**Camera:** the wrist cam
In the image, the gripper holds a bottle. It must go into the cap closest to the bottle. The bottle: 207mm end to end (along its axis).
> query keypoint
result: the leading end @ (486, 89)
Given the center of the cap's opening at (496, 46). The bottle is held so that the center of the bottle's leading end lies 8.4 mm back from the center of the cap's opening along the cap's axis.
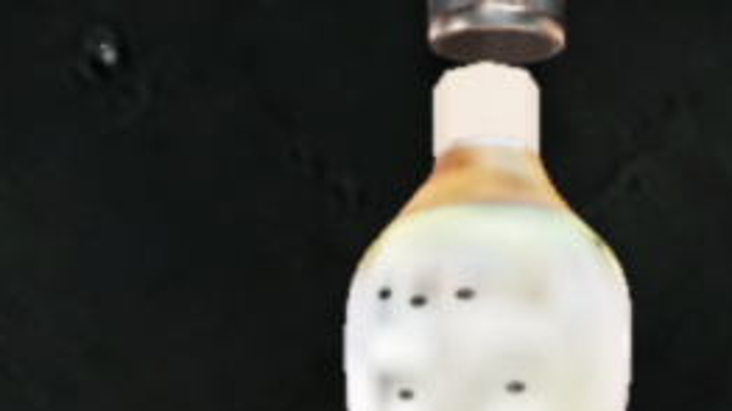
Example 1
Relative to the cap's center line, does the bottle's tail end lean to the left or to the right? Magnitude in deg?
1 degree right
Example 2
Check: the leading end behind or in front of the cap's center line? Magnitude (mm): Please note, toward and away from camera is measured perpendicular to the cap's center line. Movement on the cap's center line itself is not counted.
Hard to tell from this view: probably between 0 mm and 10 mm behind. A closer look or another angle would help.
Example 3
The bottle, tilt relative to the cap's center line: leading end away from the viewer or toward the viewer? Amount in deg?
14 degrees away
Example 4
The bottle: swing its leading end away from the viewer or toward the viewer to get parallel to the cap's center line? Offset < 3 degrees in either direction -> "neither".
Toward
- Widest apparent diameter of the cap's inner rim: 114 px
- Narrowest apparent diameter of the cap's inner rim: 31 px
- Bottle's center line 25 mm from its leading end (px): (486, 195)
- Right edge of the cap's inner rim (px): (553, 47)
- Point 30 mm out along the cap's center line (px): (493, 184)
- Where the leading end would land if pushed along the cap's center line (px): (487, 49)
